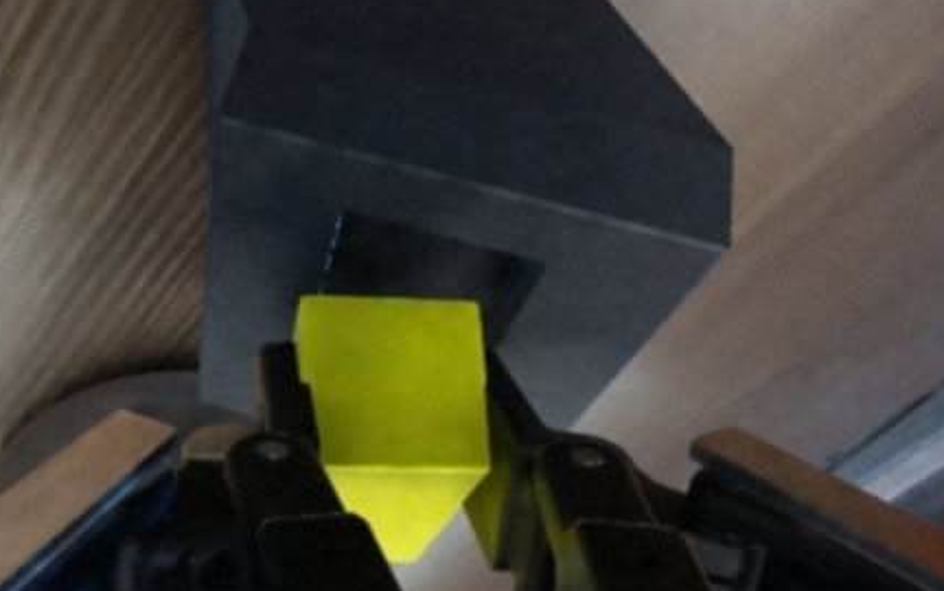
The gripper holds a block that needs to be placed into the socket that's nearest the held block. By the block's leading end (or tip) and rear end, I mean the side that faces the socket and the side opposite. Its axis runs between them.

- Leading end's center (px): [362, 371]
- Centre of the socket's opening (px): [403, 333]
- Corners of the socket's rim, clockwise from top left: [342, 209], [549, 263], [448, 426], [295, 385]
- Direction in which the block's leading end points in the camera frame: [0.00, -0.90, 0.43]
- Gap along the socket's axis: 10 mm
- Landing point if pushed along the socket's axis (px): [372, 327]
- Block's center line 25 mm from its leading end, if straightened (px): [334, 492]

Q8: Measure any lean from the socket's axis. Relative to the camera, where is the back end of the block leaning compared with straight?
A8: Away from the camera

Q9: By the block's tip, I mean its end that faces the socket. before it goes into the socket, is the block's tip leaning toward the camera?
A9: yes

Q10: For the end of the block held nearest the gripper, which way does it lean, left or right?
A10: right

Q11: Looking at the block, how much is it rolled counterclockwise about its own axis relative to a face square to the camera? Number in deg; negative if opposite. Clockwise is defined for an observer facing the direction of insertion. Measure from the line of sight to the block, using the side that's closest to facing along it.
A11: -10
